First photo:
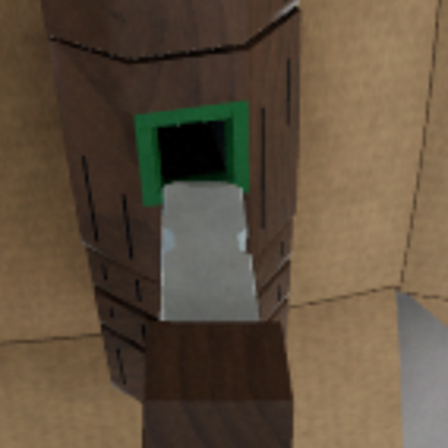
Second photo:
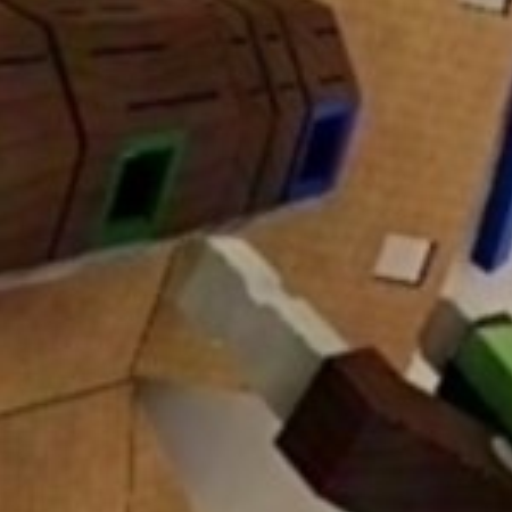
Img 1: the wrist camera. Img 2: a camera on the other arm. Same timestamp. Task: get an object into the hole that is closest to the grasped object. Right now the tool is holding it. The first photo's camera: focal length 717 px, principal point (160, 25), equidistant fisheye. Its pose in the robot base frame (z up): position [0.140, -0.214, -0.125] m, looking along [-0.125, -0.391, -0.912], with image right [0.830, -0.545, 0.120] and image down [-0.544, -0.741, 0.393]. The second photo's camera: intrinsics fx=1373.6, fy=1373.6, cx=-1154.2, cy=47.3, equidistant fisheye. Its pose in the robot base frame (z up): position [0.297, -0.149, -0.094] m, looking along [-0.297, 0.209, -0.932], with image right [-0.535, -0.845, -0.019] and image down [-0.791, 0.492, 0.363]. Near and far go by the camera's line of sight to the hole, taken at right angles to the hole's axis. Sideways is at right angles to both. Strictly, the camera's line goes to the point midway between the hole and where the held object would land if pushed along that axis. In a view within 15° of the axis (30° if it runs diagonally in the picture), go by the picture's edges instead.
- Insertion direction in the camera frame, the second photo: [0.02, -0.36, 0.93]
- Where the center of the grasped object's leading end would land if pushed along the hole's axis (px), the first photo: (182, 138)
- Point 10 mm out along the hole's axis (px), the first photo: (203, 186)

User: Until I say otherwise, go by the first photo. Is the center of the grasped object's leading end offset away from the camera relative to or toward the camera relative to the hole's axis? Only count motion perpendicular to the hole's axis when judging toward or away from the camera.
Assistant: Toward

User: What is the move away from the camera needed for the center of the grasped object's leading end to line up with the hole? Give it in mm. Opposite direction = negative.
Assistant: 4.5

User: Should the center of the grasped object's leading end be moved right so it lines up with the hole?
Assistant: Yes
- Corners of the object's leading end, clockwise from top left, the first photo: (169, 177), (233, 178), (228, 227), (167, 225)
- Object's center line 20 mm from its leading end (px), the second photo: (270, 335)
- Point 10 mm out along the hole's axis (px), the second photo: (176, 217)
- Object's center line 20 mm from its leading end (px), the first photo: (204, 290)
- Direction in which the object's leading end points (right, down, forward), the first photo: [0.01, -0.41, 0.91]
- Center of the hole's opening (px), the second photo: (139, 190)
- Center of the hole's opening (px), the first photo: (194, 155)

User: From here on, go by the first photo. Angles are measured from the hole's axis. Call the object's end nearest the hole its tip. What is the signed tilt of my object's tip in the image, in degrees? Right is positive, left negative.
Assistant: 7°

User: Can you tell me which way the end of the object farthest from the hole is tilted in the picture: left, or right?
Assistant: Left
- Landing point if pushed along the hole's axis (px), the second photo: (122, 204)
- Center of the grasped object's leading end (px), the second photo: (196, 259)
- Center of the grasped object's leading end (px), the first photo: (199, 202)
